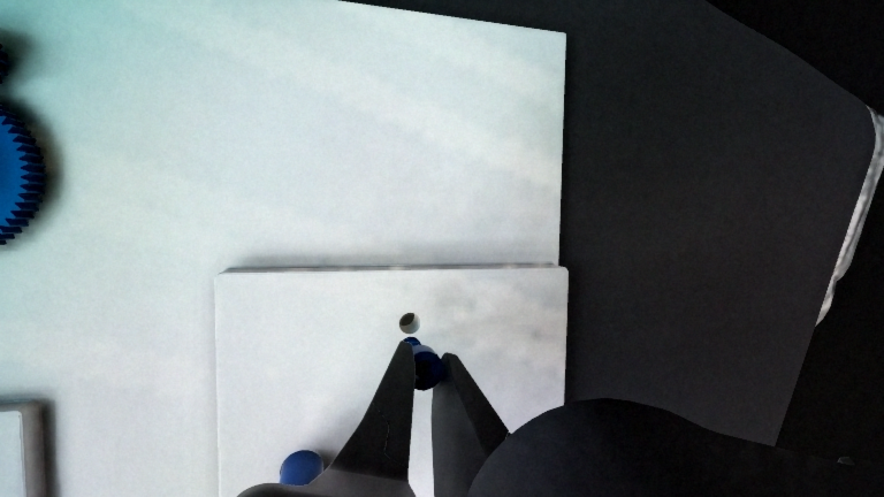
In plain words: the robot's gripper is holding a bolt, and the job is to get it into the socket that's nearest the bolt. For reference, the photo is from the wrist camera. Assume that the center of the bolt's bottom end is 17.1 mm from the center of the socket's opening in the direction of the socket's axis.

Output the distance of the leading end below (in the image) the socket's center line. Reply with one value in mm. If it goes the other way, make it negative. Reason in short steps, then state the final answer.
Leading end at [409, 346], socket at [410, 323]
Gap along the axis ≈ 17.1 mm
Pushed straight in, it lands at [402, 334]
Its miss has a component of 11.0 px down in the image
Scale that way ≈ 2.33 px/mm
Offset = 11.0 / 2.33 = 4.7 mm
Answer: 4.7
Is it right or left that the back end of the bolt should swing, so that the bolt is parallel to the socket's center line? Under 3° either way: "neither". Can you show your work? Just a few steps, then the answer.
Leading end at [409, 346]
20 mm back along its center line: [419, 362]
If it were straight, that would be at [420, 364]
The difference has a component of 1.4 px left
At about 2.92 px/mm, that's 1.4 / 2.92 = 0.5 mm
Its back end leans asin(0.5 / 20) = 1° that way, so its leading end points right
Answer: neither
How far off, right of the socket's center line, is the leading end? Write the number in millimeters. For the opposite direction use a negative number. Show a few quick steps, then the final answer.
Leading end at [409, 346], socket at [410, 323]
Gap along the axis ≈ 17.1 mm
Pushed straight in, it lands at [402, 334]
Its miss has a component of 7.6 px left
Scale that way ≈ 2.34 px/mm
Offset = 7.6 / 2.34 = 3.2 mm
Answer: -3.2
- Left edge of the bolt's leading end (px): [399, 347]
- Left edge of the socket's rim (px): [399, 324]
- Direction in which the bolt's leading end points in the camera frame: [-0.23, -0.04, 0.97]
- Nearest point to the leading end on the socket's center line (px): [418, 334]
